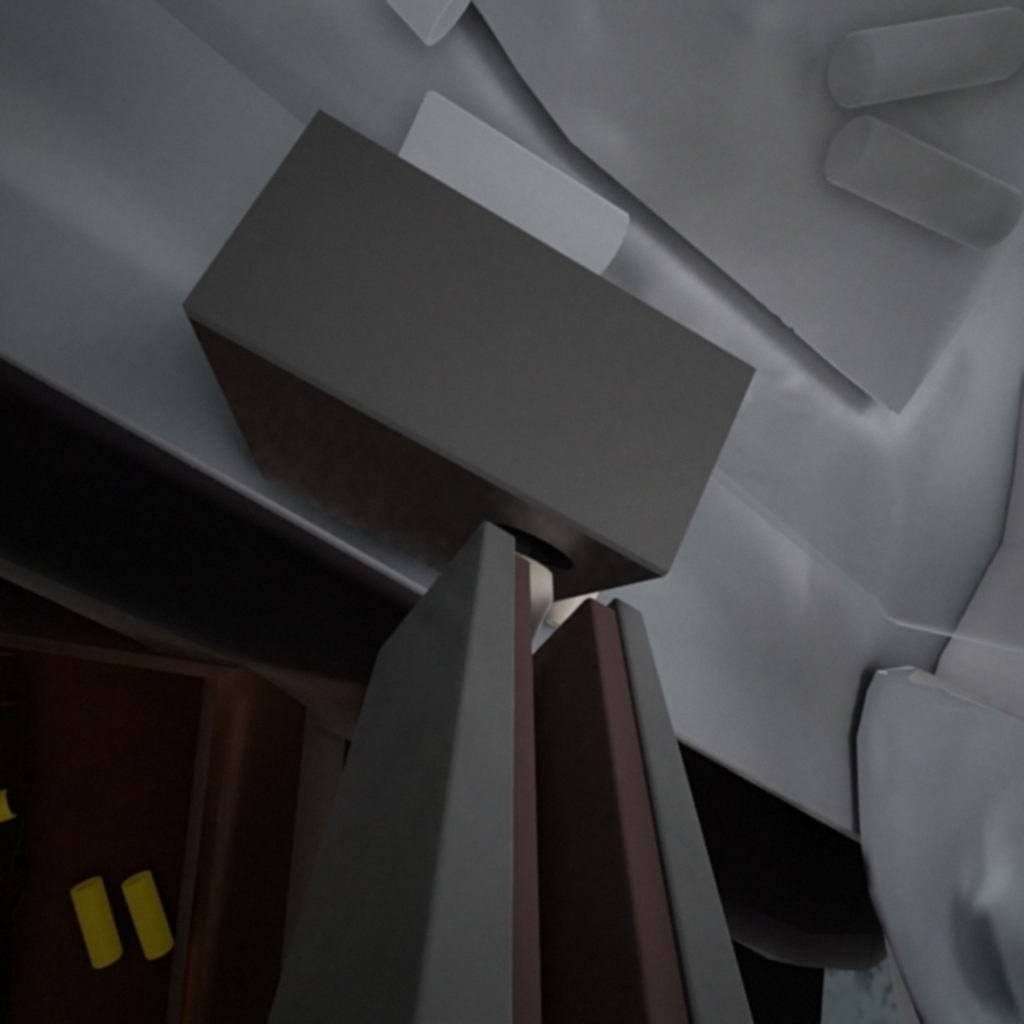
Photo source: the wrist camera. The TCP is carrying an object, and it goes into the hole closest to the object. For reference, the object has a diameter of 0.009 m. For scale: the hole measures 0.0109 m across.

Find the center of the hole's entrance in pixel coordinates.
[531, 547]
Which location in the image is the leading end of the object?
[526, 559]
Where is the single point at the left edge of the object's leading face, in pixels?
[495, 544]
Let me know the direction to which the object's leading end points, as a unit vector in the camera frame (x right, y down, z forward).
[0.43, -0.86, 0.27]
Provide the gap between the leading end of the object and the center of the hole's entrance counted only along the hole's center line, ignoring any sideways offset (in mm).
2 mm
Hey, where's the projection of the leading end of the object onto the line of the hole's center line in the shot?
[524, 562]
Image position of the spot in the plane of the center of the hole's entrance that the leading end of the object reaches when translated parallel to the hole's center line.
[534, 544]
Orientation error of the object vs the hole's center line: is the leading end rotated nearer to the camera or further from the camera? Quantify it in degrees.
Further, 1 deg
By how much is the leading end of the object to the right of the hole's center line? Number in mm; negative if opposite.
0
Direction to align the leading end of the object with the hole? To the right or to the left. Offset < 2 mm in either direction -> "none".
none
